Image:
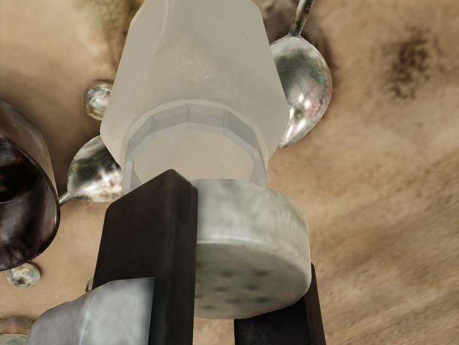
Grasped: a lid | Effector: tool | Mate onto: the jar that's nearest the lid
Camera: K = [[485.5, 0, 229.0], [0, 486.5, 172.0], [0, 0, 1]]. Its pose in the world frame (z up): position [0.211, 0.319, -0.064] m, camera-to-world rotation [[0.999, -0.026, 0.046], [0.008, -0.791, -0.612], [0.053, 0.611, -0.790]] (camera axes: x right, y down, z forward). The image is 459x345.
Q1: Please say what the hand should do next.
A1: Swing the lid's rear end 5° right and 15° to the near side, pivoting on its leading end. Move the lid 0.0063 m left and 0.0068 m to the near side. Then slide it straight on.

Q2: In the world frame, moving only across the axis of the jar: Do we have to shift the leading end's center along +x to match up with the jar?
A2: no

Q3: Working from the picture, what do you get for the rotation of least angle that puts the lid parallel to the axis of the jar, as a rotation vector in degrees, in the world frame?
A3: [-15, 5, 0]

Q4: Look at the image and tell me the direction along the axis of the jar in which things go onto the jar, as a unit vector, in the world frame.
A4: [0.00, 0.00, -1.00]

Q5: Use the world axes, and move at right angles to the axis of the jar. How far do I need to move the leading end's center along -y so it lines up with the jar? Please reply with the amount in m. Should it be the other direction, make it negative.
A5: -0.0068

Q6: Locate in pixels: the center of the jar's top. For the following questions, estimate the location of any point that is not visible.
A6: (194, 184)

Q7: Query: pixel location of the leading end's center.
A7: (221, 225)

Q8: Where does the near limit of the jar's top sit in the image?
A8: (191, 122)

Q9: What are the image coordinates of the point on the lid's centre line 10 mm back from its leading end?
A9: (219, 263)

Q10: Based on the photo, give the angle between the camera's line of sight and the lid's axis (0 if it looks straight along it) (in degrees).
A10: 59

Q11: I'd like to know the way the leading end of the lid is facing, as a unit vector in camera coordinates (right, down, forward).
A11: [0.04, -0.79, 0.61]

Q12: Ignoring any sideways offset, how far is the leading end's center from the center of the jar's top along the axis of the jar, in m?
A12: 0.0076 m

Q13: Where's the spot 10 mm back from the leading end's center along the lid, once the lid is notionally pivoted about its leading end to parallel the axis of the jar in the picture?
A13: (223, 257)

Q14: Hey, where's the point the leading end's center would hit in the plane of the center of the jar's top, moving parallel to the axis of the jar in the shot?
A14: (220, 204)
